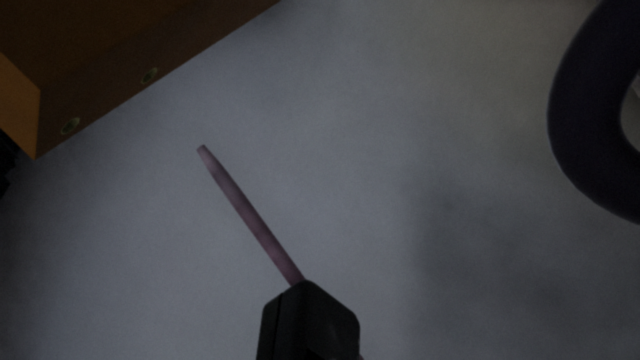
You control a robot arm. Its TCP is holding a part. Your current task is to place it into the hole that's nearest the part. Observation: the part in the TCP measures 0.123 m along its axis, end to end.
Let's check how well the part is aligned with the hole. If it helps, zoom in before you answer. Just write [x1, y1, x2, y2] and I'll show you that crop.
[90, 10, 330, 250]
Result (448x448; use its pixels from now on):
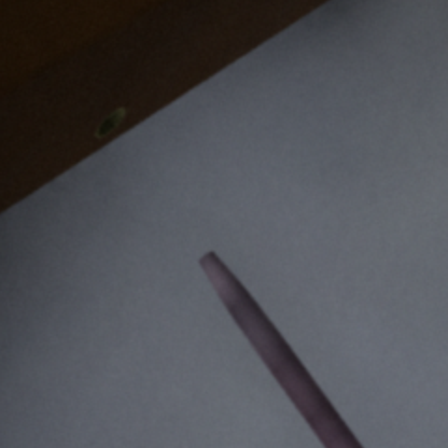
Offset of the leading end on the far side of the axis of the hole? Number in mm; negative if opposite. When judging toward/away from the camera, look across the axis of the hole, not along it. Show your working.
Leading end at x=205, y=256, hole at x=110, y=122
Gap along the axis ≈ 21.9 mm
Pushed straight in, it lands at x=95, y=150
Its miss has a component of 9.5 px away from the camera
Scale that way ≈ 2.4 px/mm
Offset = 9.5 / 2.4 = 4.0 mm
So: +4.0
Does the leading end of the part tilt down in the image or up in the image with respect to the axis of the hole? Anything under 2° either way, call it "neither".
Up
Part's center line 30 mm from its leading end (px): x=329, y=427
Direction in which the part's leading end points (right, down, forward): [-0.59, -0.81, 0.04]
